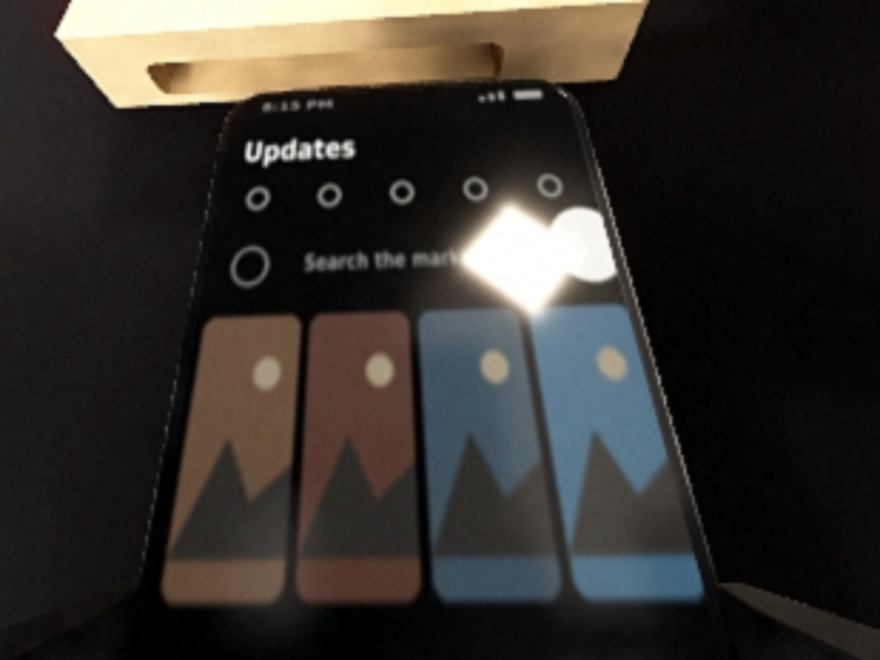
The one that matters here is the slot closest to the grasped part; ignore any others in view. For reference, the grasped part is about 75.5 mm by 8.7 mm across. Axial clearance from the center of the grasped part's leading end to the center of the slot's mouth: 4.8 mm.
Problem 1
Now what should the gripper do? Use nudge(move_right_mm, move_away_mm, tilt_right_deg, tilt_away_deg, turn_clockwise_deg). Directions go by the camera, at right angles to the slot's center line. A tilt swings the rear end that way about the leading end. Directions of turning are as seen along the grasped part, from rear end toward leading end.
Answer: nudge(-16.5, -0.9, 0, 0, -1)
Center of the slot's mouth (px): [324, 70]
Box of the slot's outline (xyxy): [141, 42, 505, 95]
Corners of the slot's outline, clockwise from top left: [141, 64], [505, 42], [500, 76], [163, 95]
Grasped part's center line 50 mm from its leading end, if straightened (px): [408, 352]
